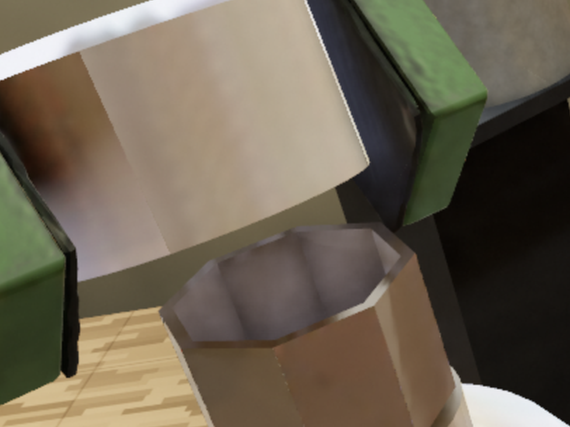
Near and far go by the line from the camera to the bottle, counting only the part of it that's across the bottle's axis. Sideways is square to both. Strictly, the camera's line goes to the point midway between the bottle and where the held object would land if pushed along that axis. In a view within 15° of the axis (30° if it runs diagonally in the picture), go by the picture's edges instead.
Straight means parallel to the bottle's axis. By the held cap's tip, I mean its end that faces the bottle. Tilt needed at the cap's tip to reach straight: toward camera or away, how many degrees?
Away, 16°
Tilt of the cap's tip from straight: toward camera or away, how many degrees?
Toward, 16°
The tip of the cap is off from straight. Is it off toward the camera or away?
toward
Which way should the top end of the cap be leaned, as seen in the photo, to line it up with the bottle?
Right
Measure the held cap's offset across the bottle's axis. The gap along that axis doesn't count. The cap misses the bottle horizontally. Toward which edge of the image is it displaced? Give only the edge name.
left
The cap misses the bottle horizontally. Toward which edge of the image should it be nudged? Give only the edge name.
right
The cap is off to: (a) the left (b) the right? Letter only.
a
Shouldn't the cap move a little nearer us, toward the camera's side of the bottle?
No
